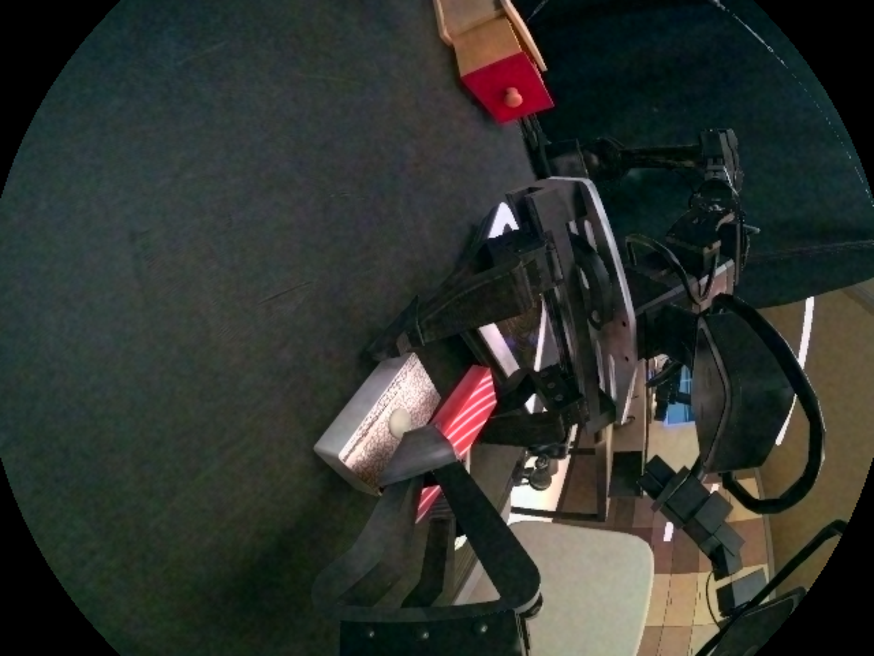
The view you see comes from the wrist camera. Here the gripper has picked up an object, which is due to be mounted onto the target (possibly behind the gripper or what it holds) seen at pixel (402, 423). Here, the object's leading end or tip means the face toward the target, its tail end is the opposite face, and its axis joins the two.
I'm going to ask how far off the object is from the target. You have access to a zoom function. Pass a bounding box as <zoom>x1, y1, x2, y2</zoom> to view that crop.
<zoom>310, 290, 560, 540</zoom>
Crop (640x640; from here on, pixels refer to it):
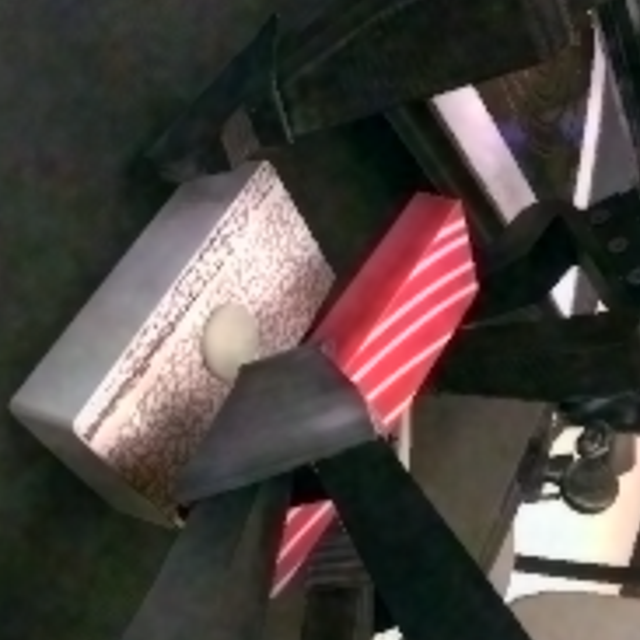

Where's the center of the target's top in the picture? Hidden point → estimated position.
(235, 343)

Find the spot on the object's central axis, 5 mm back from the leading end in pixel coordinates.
(354, 384)

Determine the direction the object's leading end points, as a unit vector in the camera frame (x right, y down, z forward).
[-0.81, -0.10, 0.58]

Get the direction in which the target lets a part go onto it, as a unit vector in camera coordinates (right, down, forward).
[-0.81, 0.11, 0.57]

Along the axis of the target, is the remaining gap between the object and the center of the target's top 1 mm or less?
No

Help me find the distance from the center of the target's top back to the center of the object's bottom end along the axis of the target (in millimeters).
22.0 mm

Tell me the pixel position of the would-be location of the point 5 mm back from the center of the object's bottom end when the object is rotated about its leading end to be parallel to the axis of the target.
(354, 379)

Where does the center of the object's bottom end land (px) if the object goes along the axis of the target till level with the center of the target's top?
(237, 365)

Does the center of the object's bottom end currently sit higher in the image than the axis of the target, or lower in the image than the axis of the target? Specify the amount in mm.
Lower, 4.3 mm

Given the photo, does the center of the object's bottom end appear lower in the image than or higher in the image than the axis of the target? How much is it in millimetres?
Lower, 4.3 mm
